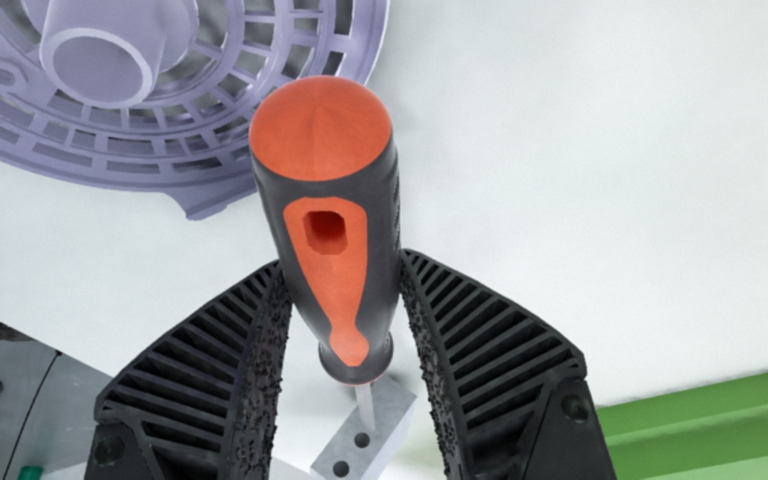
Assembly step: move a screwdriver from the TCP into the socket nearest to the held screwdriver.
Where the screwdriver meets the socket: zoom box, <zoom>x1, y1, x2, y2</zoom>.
<zoom>320, 370, 420, 470</zoom>
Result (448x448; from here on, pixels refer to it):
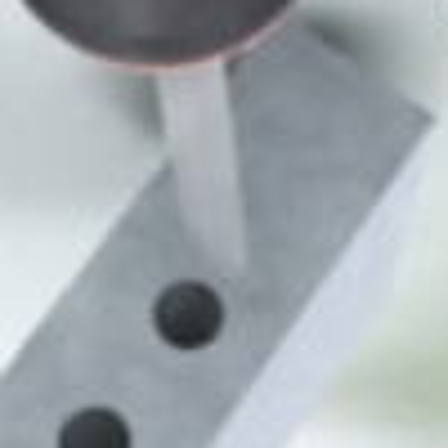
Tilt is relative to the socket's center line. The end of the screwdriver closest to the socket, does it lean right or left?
It leans right.
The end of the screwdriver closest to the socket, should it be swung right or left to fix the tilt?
It should be swung left.
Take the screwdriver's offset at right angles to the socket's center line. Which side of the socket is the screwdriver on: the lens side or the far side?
the far side
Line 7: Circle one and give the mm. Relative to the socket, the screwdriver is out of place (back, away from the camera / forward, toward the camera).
Back, away from the camera, 1.3 mm
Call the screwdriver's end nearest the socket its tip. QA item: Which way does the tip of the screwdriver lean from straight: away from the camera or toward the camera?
The tip leans 8° away from the camera.
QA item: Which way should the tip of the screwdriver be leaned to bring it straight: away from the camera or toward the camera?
The tip should be leaned 8° toward the camera.
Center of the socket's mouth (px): (188, 314)
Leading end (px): (222, 276)
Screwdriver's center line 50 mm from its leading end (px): (198, 121)
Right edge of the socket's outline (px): (224, 319)
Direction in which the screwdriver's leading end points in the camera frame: [0.02, 0.57, 0.82]
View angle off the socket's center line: 22°
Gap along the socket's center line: 8.0 mm
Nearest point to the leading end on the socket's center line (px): (192, 284)
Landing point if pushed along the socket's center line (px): (218, 306)
